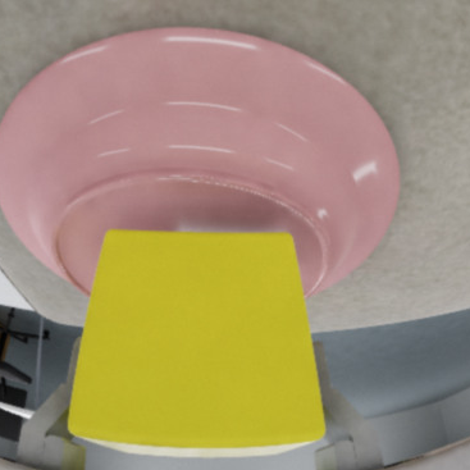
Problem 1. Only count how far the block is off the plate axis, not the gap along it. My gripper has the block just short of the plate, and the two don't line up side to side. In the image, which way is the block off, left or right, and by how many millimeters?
Right, 4.5 mm
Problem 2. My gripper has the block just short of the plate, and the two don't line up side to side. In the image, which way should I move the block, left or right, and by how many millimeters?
Left, 4.5 mm
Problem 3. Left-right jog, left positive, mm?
4.5 mm
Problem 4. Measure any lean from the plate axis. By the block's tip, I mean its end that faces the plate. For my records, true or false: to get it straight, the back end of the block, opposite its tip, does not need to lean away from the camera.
False
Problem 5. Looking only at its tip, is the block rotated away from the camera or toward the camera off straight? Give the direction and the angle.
Away from the camera, 2°
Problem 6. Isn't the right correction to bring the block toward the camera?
No
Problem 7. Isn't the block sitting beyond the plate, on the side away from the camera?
No
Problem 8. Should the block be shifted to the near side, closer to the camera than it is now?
No
